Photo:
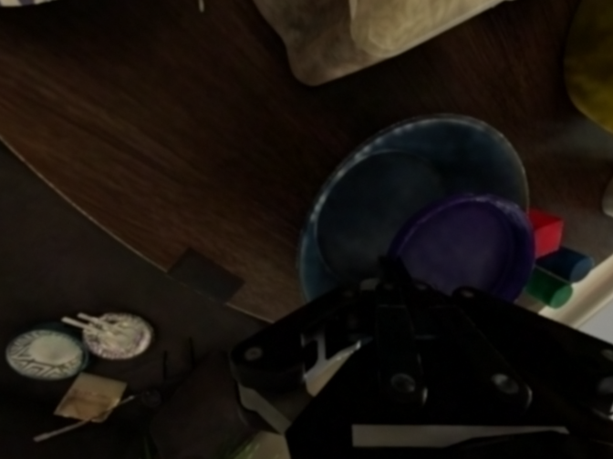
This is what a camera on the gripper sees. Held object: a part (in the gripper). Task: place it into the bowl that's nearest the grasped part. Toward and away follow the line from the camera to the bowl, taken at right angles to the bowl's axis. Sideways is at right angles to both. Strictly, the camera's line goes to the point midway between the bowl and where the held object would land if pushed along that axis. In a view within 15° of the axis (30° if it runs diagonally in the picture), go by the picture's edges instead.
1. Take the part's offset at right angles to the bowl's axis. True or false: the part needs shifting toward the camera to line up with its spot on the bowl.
True

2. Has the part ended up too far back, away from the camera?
Yes

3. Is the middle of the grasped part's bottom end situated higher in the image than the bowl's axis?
yes

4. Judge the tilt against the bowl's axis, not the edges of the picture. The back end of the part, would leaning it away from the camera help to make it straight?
Yes

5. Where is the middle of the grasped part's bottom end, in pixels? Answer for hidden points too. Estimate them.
x=450, y=263

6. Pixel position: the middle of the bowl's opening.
x=421, y=254

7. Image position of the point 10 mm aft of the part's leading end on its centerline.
x=458, y=270

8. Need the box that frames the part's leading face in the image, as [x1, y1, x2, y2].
[382, 193, 514, 322]

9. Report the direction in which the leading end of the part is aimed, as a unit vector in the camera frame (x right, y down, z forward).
[-0.18, -0.38, 0.91]

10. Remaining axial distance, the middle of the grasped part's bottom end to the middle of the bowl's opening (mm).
19 mm

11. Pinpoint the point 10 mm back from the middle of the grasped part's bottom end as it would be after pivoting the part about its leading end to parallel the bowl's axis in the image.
x=460, y=271

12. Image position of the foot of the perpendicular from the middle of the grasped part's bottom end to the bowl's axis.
x=437, y=267

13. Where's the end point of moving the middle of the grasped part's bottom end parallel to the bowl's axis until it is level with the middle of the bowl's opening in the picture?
x=433, y=251
